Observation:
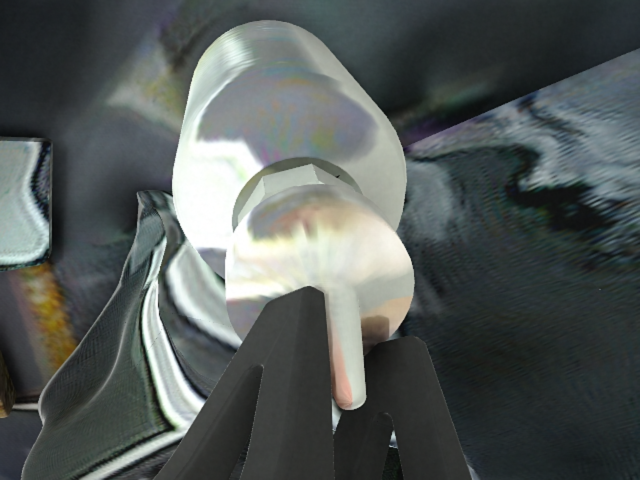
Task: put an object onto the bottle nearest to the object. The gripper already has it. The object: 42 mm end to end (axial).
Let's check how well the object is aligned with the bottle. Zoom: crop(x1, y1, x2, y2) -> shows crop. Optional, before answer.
crop(120, 100, 480, 460)
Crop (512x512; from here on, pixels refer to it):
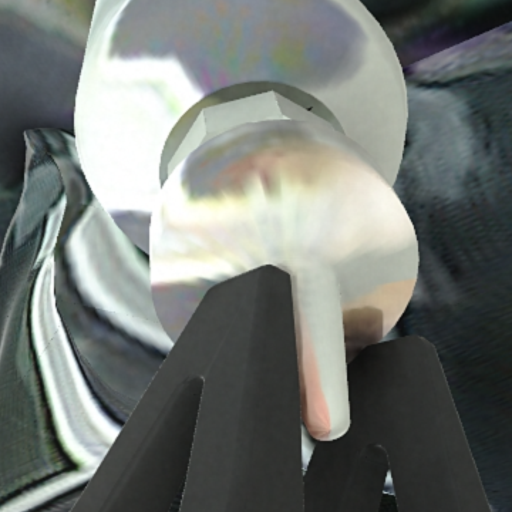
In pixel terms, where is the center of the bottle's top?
(264, 202)
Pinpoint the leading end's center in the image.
(274, 231)
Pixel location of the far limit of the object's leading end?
(298, 325)
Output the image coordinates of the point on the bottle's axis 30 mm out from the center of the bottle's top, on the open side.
(291, 308)
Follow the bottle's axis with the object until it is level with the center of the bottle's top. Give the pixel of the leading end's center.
(262, 187)
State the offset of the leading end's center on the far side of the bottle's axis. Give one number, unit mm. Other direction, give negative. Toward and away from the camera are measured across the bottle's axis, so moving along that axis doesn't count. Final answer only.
-2.8
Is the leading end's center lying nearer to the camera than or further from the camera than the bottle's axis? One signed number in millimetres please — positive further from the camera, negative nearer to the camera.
-2.8
